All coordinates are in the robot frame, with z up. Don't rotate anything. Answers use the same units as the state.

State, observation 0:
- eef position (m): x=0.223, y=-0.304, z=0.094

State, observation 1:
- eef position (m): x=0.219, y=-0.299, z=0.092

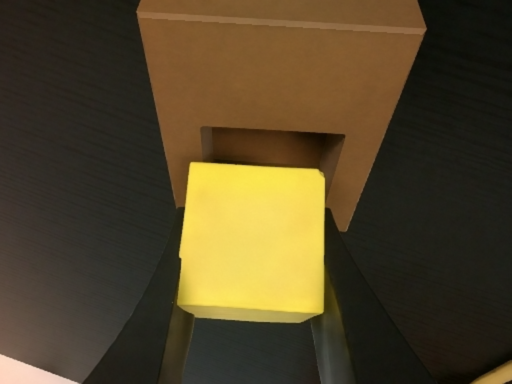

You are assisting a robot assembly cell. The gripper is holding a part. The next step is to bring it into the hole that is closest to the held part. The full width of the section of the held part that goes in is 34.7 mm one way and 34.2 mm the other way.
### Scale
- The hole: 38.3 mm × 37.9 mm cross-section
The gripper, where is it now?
x=0.219, y=-0.299, z=0.092
